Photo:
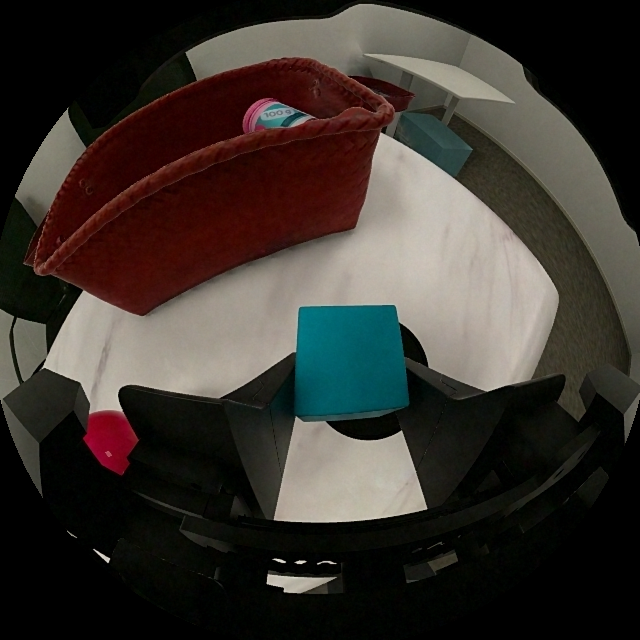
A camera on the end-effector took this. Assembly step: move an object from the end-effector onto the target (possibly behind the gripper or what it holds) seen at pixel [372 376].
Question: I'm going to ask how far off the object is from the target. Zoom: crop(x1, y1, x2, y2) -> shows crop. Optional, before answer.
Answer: crop(150, 160, 510, 520)
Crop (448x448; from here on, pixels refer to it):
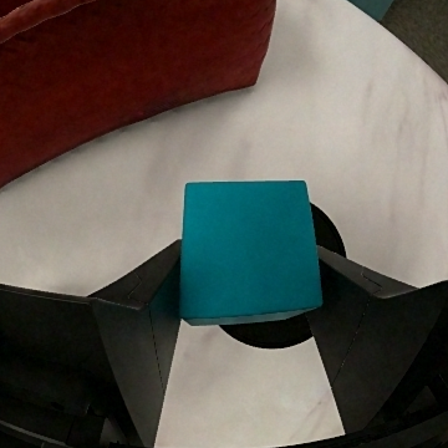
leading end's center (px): (238, 274)
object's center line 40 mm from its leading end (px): (255, 241)
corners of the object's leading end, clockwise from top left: (191, 226), (280, 227), (288, 323), (188, 325)
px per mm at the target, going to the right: 1.8
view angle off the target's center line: 14°
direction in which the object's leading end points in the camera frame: [-0.03, 0.48, 0.87]
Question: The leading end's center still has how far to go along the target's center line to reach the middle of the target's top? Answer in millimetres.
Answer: Can't tell exactly when looking along the axis: about 27 to 44 mm. A look from the side would settle it.
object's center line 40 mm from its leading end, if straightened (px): (254, 278)
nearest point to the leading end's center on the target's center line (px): (295, 270)
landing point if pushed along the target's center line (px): (231, 272)
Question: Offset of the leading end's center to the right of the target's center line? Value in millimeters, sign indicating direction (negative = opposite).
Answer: -25.0
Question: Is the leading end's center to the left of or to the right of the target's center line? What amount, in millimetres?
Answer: left, 25.0 mm
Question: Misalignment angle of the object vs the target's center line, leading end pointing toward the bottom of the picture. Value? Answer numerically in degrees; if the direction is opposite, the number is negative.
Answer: 16
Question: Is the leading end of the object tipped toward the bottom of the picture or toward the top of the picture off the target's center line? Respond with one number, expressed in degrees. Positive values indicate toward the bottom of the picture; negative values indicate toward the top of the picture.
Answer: 16
